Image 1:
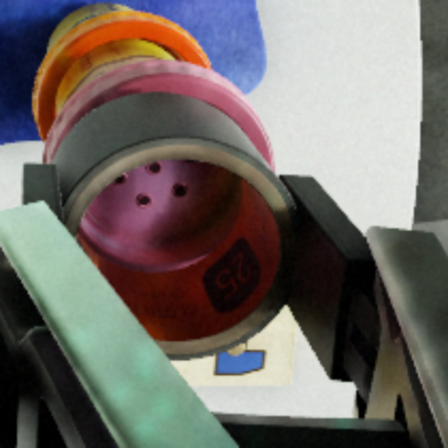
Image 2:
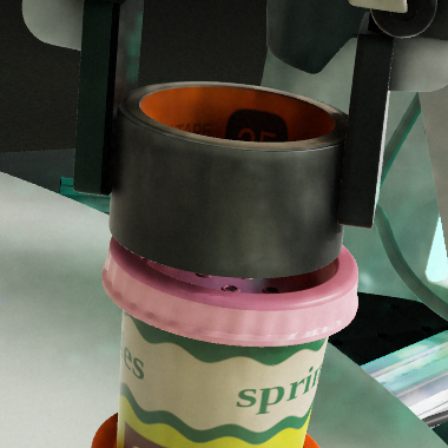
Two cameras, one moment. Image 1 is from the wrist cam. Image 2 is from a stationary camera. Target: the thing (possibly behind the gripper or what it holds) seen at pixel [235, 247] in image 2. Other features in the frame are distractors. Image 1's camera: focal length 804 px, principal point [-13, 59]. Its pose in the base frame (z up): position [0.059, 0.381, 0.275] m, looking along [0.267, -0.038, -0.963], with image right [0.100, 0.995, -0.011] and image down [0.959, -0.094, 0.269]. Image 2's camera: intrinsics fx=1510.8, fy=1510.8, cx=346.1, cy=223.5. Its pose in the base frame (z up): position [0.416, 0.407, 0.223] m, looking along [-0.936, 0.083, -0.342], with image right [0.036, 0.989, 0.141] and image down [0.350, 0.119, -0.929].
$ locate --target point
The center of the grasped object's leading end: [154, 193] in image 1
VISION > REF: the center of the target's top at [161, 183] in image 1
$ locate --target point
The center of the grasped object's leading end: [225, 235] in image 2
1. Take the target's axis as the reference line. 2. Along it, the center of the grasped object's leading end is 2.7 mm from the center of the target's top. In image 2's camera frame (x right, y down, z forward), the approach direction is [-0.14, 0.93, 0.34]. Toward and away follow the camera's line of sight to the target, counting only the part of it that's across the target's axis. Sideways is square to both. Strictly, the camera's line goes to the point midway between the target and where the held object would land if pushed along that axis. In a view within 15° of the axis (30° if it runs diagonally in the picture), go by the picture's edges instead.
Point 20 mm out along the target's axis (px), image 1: [182, 226]
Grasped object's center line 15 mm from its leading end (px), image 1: [166, 225]
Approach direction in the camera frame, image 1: [0.01, -0.27, 0.96]
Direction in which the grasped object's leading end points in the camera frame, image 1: [0.03, -0.26, 0.96]
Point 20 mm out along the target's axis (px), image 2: [247, 152]
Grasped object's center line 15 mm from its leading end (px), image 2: [232, 163]
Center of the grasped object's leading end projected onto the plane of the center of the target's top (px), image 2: [224, 247]
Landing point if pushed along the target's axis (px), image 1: [151, 188]
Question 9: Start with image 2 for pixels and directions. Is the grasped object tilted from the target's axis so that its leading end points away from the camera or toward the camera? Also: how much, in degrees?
Toward, 1°
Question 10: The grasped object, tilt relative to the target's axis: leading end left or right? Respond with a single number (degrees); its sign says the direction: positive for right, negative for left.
1
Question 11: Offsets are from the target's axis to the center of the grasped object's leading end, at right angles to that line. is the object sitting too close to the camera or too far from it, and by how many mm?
too close to the camera, 0.9 mm
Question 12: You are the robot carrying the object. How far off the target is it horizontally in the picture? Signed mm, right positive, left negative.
-2.2 mm
